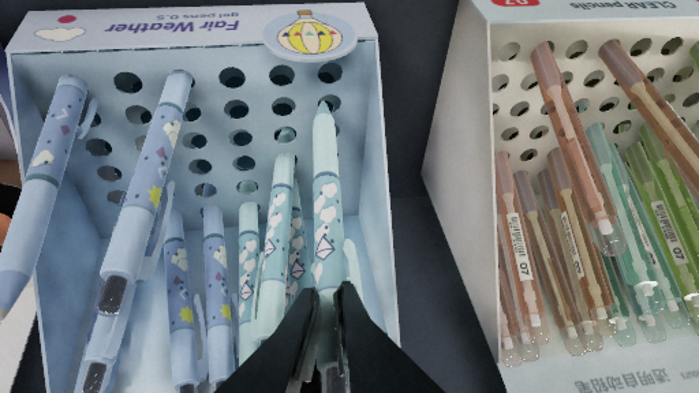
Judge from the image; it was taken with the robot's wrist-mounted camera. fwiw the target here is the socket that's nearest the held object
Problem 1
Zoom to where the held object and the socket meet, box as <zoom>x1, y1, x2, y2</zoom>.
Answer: <zoom>230, 50, 370, 190</zoom>
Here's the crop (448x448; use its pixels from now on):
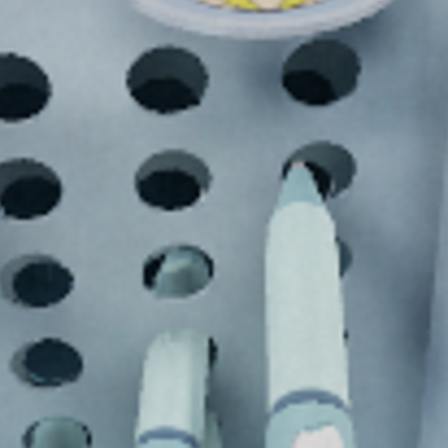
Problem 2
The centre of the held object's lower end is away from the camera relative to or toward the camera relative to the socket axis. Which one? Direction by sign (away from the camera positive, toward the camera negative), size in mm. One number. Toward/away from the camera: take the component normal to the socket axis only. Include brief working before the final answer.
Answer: Leading end at (298, 167), socket at (319, 174)
Gap along the axis ≈ 2.8 mm
Pushed straight in, it lands at (295, 156)
Its miss has a component of 23.5 px toward the camera
Scale that way ≈ 5.51 px/mm
Offset = 23.5 / 5.51 = 4.3 mm
Final answer: -4.3
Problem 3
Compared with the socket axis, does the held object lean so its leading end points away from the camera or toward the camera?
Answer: toward
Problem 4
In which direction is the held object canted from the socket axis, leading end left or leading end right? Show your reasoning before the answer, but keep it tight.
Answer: Leading end at (298, 167)
50 mm back along its center line: (310, 416)
If it were straight, that would be at (357, 395)
The difference has a component of 51.0 px left
At about 7.82 px/mm, that's 51.0 / 7.82 = 6.5 mm
Its tail end leans asin(6.5 / 50) = 7° that way, so its leading end points right
Final answer: right
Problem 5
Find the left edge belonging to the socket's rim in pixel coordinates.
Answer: (281, 184)
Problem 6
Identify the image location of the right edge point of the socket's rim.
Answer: (356, 164)
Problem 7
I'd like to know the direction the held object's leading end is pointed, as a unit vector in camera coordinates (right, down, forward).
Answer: [-0.07, -0.76, 0.65]
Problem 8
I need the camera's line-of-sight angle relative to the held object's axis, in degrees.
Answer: 39
